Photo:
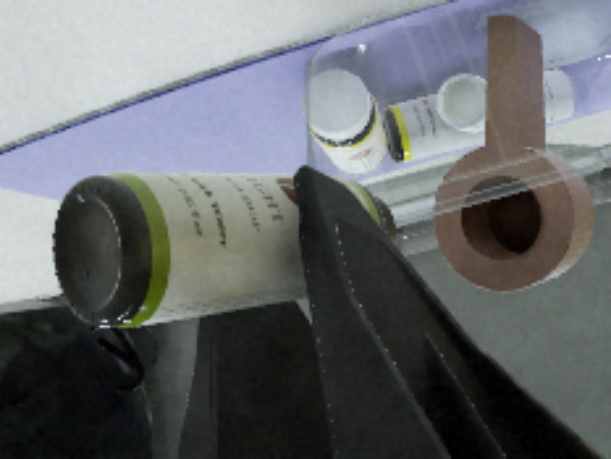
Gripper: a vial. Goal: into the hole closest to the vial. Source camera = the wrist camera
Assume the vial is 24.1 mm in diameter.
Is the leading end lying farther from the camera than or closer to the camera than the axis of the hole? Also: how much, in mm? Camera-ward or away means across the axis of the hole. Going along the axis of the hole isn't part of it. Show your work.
Leading end at (364, 231), hole at (500, 218)
Gap along the axis ≈ 79.9 mm
Pushed straight in, it lands at (487, 220)
Its miss has a component of 13.8 px farther from the camera
Scale that way ≈ 3.05 px/mm
Offset = 13.8 / 3.05 = 4.5 mm
Answer: Farther, 4.5 mm

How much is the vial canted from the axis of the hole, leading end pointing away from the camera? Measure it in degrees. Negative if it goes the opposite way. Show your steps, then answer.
Leading end at (364, 231)
50 mm back along its center line: (187, 244)
If it were straight, that would be at (215, 243)
The difference has a component of 29.8 px farther from the camera
At about 4.63 px/mm, that's 29.8 / 4.63 = 6.4 mm
Its back end leans asin(6.4 / 50) = 7° that way, so its leading end points closer to the camera
Answer: -7

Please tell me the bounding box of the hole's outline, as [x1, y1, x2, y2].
[461, 175, 541, 260]

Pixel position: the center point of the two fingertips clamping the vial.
(280, 207)

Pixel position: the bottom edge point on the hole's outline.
(504, 260)

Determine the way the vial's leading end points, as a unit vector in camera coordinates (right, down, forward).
[0.61, -0.03, 0.79]

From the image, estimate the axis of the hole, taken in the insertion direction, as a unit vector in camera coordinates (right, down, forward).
[0.50, -0.02, 0.87]
